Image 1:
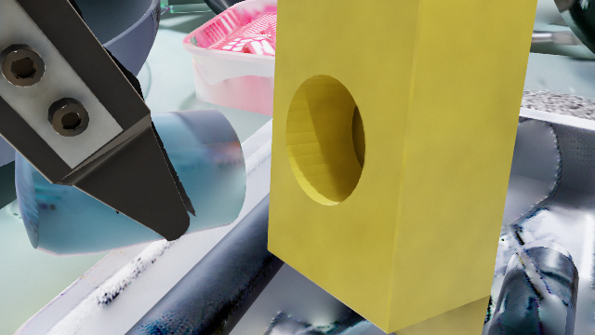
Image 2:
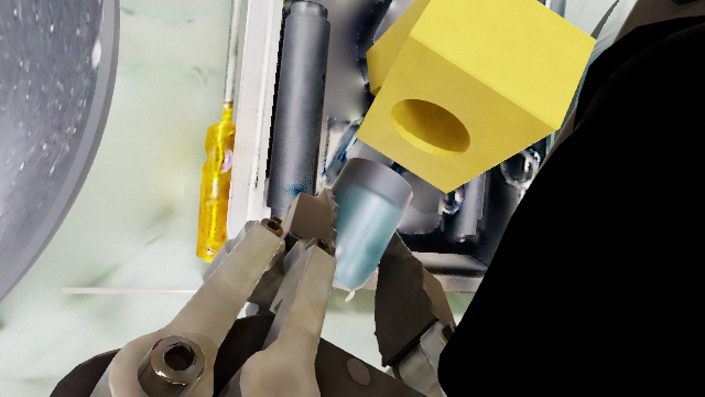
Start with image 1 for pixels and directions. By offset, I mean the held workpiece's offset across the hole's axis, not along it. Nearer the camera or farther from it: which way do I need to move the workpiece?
Nearer the camera.

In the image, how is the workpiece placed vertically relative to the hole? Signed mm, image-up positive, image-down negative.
-3.9 mm

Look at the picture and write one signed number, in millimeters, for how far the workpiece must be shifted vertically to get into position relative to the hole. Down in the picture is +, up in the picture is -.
-3.9 mm

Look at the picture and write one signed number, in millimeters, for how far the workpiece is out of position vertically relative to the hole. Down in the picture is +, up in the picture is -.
+3.9 mm
